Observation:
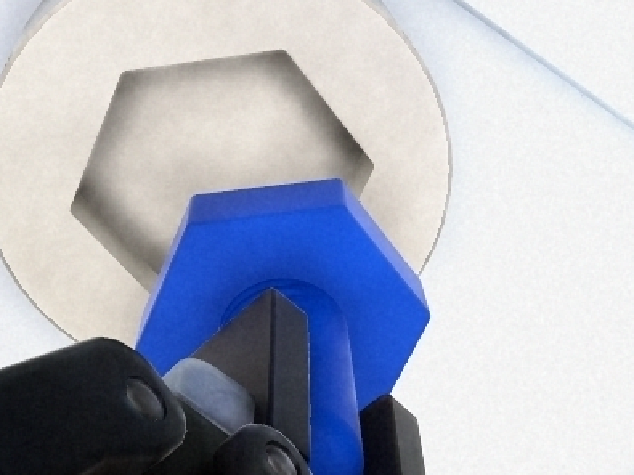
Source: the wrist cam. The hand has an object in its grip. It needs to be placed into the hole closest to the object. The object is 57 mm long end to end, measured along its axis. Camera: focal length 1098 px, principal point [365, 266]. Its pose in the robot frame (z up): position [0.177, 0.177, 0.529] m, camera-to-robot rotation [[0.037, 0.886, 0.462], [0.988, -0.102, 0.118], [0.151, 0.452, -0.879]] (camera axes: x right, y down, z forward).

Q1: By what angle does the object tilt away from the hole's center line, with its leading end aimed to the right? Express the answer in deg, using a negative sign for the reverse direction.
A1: 4.1

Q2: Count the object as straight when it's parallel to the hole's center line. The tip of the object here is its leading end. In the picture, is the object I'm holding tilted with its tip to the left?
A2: No

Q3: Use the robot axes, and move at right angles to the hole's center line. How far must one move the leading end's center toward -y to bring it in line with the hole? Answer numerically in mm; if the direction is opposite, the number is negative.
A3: 8.7

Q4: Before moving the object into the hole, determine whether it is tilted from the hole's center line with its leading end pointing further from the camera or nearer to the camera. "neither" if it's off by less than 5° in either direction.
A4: neither

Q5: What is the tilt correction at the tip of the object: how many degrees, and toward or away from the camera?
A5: 2.0° toward the camera

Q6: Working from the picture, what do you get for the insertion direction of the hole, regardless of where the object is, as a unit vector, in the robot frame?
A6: [0.00, 0.00, -1.00]

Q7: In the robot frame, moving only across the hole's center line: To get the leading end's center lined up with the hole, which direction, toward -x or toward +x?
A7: -x

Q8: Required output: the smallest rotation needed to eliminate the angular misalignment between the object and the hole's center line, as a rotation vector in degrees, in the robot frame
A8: [-4, 2, 0]

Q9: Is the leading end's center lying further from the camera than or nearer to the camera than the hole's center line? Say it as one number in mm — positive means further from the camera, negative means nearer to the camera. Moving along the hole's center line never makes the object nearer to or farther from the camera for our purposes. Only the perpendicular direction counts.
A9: 16.6

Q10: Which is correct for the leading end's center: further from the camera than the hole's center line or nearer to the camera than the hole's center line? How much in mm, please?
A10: 16.6 mm further

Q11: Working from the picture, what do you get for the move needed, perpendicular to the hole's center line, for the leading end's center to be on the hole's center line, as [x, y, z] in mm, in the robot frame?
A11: [-16.3, -8.7, 0.0]

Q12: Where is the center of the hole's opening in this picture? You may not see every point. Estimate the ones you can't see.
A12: [223, 188]

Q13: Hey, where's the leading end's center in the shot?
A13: [282, 298]

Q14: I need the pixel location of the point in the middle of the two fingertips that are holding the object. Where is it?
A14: [299, 392]

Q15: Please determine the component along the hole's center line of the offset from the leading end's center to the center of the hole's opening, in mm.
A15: 16.4

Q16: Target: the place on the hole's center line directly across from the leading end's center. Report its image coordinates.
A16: [227, 224]

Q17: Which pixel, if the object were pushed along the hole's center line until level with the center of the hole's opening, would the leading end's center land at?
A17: [275, 259]
